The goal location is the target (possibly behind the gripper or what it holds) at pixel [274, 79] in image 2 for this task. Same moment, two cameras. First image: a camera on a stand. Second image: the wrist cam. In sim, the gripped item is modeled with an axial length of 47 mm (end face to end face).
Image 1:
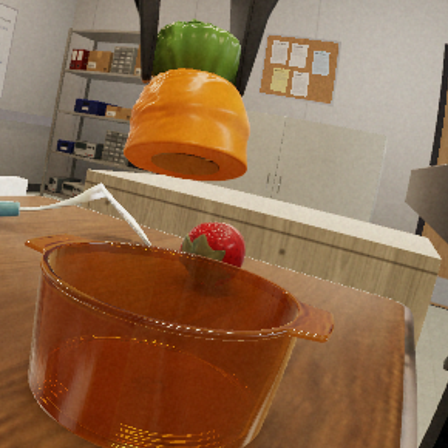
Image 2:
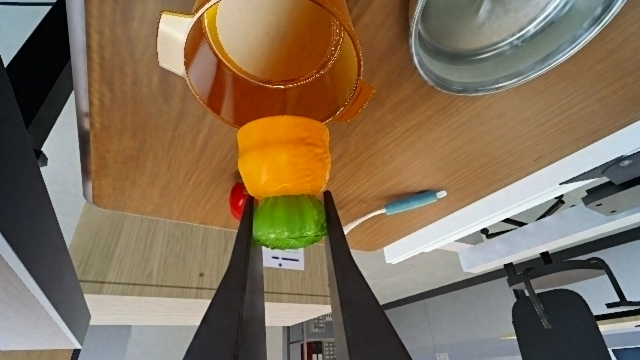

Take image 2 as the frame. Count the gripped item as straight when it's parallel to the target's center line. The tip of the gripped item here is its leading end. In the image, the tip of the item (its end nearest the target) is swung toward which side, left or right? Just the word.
left
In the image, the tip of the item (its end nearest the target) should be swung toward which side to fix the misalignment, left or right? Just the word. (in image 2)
right
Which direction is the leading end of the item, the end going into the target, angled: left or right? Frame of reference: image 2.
left
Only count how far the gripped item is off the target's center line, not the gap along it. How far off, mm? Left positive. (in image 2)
-4.4 mm
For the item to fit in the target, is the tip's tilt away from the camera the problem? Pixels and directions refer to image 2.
No
